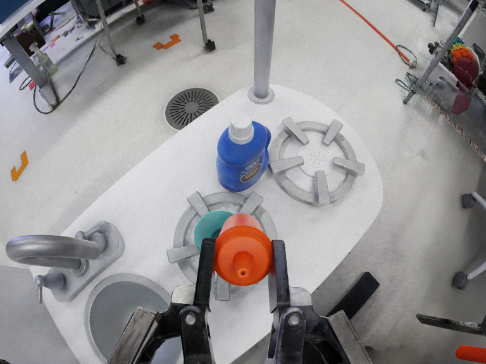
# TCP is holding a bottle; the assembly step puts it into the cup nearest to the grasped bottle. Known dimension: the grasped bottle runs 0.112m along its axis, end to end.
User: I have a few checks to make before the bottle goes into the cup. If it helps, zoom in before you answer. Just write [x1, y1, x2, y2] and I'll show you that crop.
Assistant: [130, 140, 330, 340]
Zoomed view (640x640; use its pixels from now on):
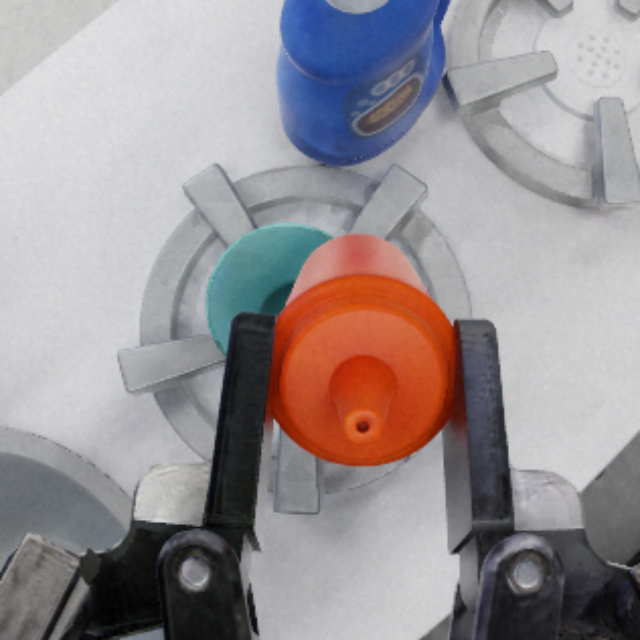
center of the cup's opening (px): (286, 302)
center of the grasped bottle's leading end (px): (357, 294)
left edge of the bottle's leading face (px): (295, 294)
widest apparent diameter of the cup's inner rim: 156 px
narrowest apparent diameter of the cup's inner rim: 152 px
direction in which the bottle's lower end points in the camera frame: [-0.02, 0.05, 1.00]
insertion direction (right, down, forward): [0.01, 0.35, 0.94]
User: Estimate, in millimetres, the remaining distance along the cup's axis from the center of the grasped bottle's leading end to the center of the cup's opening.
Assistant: Can't tell exactly when looking along the axis: about 4 to 27 mm. A look from the side would settle it.
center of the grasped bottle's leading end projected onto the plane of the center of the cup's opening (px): (358, 298)
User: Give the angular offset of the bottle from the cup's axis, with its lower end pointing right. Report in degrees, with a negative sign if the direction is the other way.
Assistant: -2
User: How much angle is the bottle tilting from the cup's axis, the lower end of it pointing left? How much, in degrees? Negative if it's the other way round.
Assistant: 2
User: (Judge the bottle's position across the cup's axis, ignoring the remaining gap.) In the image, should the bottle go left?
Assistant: Yes
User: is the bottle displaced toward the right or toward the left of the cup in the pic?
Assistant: toward the right
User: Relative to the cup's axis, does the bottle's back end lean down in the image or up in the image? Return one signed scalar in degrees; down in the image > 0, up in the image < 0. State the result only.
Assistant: 18
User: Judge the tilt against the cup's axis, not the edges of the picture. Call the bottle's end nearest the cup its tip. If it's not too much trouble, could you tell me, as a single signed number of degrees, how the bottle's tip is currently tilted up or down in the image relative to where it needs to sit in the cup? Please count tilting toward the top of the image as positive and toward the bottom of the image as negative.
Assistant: +18°
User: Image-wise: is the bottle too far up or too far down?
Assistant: Too far up
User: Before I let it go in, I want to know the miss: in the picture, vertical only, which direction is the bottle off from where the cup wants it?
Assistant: Up
